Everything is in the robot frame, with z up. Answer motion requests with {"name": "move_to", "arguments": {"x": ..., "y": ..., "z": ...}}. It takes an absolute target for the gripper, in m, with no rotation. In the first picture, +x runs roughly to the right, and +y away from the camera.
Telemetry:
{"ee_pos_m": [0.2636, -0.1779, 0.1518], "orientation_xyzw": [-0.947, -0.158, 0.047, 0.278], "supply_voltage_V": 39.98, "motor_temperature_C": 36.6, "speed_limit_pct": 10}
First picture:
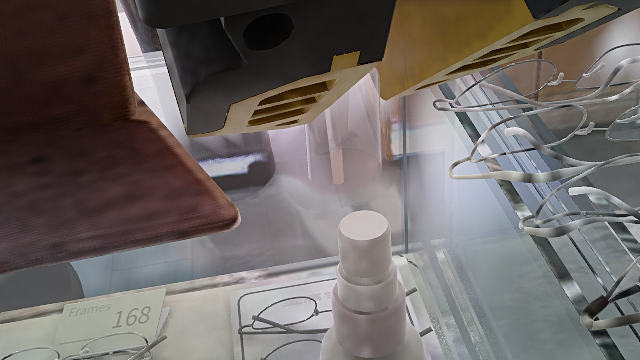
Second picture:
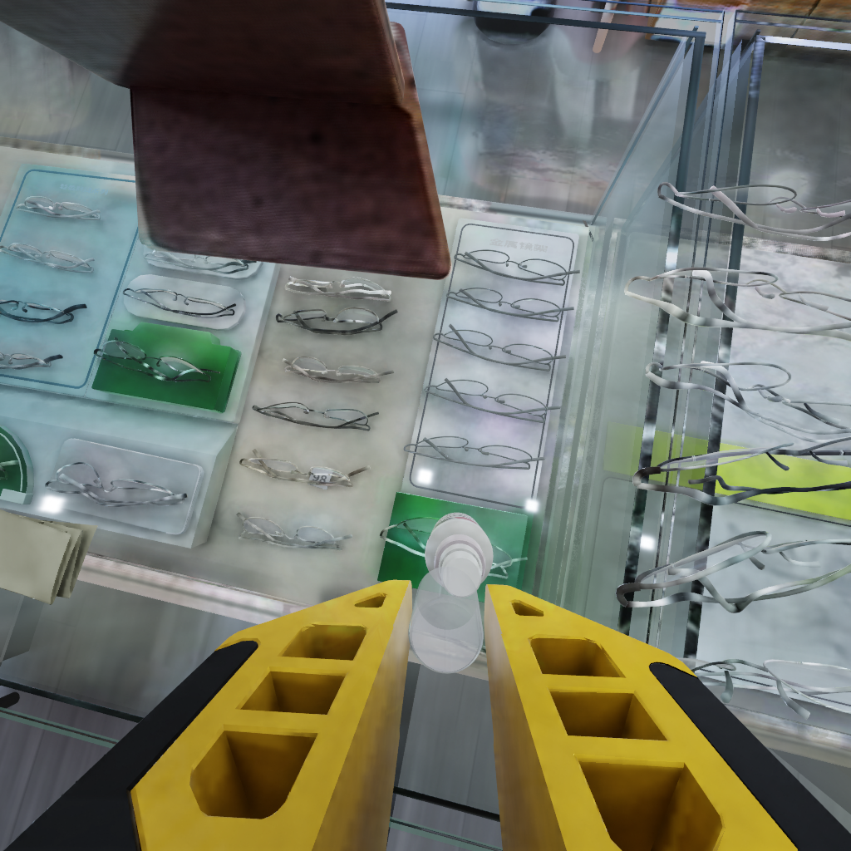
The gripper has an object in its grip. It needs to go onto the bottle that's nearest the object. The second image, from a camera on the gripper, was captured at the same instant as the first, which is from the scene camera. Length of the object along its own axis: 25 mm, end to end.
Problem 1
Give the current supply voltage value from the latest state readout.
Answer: 39.98 V
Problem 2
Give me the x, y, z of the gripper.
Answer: [0.2636, -0.1779, 0.1518]
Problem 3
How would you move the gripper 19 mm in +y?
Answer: {"name": "move_to", "arguments": {"x": 0.2636, "y": -0.1589, "z": 0.1518}}
